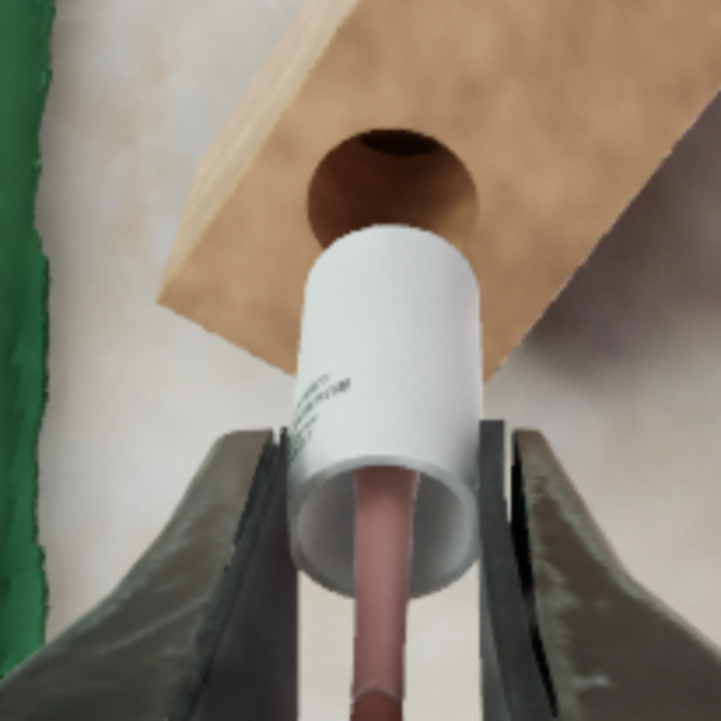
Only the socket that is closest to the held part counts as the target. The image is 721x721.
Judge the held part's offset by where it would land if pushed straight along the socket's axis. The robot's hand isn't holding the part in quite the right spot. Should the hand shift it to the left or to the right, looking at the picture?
It should shift it to the left.
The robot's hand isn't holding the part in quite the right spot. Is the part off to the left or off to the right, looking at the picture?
It's off to the right.
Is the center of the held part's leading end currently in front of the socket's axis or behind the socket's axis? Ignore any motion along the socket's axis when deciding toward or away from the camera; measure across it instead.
in front
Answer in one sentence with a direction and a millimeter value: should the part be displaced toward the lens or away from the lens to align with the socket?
It should be displaced 4 mm away from the lens.
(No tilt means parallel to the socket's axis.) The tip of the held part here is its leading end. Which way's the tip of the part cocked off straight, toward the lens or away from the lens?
Toward
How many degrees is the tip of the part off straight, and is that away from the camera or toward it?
5.7°, toward the camera
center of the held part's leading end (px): x=392, y=292
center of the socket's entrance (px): x=392, y=206
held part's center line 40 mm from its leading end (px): x=380, y=616
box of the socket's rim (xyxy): [306, 128, 477, 280]
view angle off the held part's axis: 35.6°
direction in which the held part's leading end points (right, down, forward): [-0.02, -0.57, 0.82]
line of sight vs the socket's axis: 27.3°
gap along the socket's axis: 24 mm
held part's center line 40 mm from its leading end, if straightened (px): x=367, y=572
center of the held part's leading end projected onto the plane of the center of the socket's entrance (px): x=403, y=175
